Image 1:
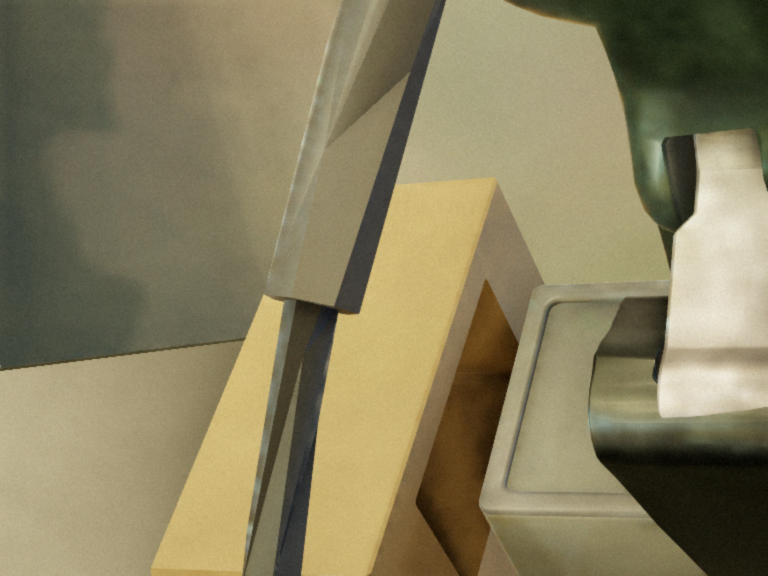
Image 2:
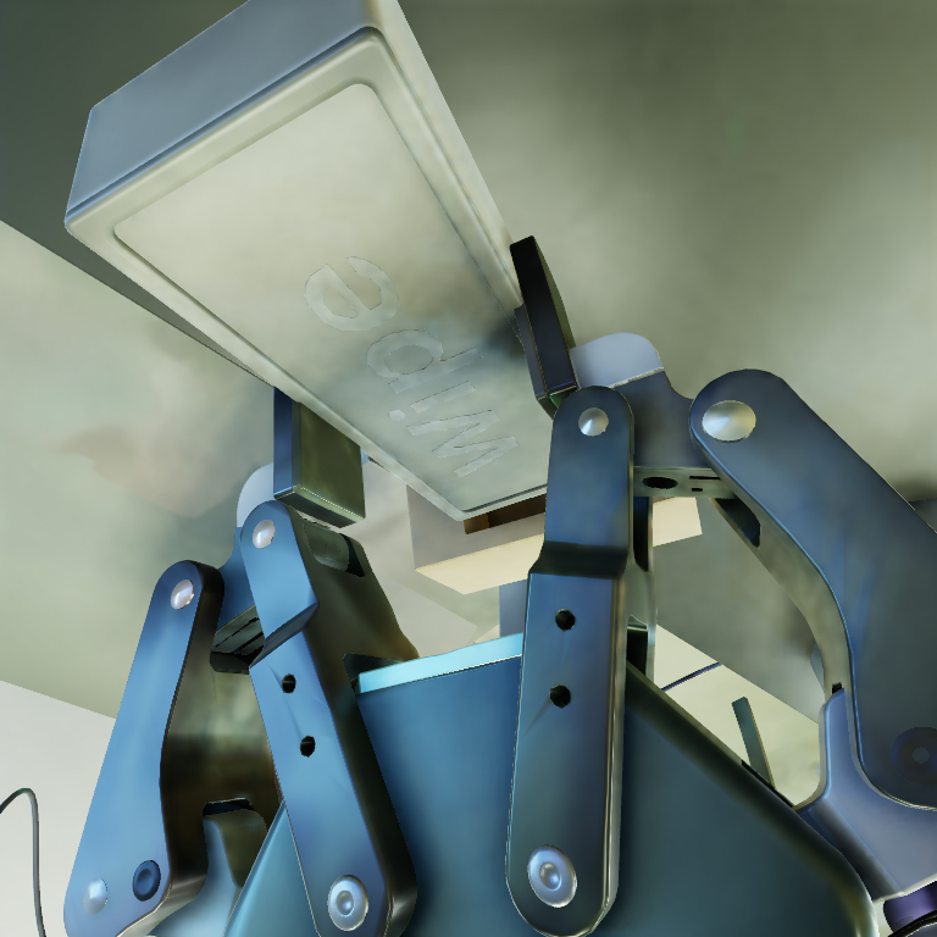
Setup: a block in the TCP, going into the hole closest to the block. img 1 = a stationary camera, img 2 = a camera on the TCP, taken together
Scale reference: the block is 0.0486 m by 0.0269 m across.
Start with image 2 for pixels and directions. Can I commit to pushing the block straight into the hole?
Yes. It's lined up and straight, so guide it straight in.
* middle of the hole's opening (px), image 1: (478,433)
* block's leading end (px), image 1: (528,435)
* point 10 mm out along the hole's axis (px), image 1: (530,433)
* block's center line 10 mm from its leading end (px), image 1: (581,435)
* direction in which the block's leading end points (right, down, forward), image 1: [-0.90, 0.04, 0.43]
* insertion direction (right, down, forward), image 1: [-0.89, 0.04, 0.45]
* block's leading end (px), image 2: (522,459)
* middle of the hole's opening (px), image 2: (531,471)
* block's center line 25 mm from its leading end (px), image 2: (492,422)
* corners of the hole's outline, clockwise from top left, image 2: (453,456), (598,408), (621,490), (465,535)
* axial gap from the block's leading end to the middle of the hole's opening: 9.4 mm
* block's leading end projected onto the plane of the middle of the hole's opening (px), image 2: (531,470)
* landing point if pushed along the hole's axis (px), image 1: (479,435)
